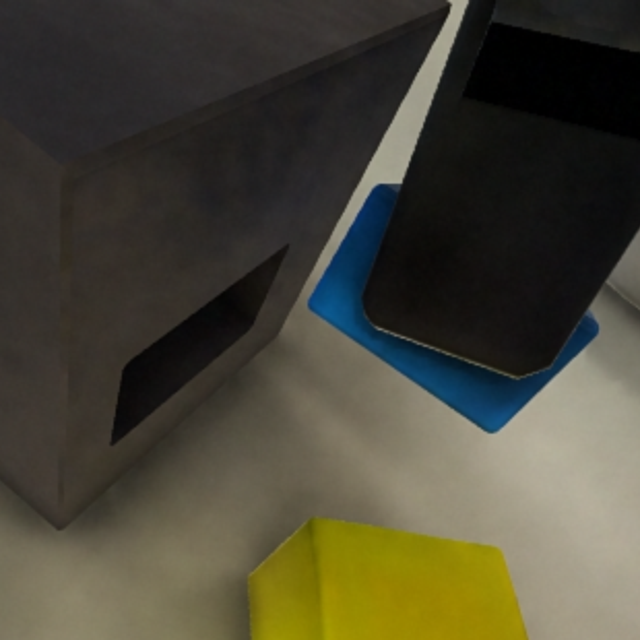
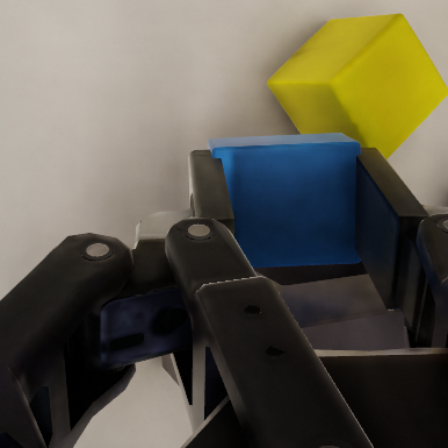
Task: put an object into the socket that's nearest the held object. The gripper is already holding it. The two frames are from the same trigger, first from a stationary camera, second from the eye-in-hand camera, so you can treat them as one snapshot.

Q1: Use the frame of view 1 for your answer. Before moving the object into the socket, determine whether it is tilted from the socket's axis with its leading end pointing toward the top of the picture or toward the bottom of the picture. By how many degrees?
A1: 4° down
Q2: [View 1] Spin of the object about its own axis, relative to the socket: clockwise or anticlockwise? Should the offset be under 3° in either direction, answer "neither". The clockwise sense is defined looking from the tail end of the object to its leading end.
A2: Clockwise
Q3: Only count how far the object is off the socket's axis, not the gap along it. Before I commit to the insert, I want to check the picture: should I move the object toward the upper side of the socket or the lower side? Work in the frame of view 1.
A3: Move it toward the lower side in the picture.
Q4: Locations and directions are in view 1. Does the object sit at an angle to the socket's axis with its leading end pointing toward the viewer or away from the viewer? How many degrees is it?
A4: 0°
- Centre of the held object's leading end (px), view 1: [368, 237]
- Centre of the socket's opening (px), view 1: [202, 342]
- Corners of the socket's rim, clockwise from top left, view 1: [123, 365], [292, 239], [251, 328], [108, 449]
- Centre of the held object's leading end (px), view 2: [282, 256]
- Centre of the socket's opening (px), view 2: [325, 267]
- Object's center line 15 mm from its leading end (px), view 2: [281, 197]
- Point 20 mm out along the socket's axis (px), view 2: [324, 197]
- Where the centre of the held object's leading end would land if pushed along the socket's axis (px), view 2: [283, 294]
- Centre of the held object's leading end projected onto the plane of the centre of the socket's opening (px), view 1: [318, 198]
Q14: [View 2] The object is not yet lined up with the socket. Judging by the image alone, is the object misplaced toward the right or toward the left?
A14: Toward the left
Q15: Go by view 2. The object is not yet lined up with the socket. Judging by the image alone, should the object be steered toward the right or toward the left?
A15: Toward the right
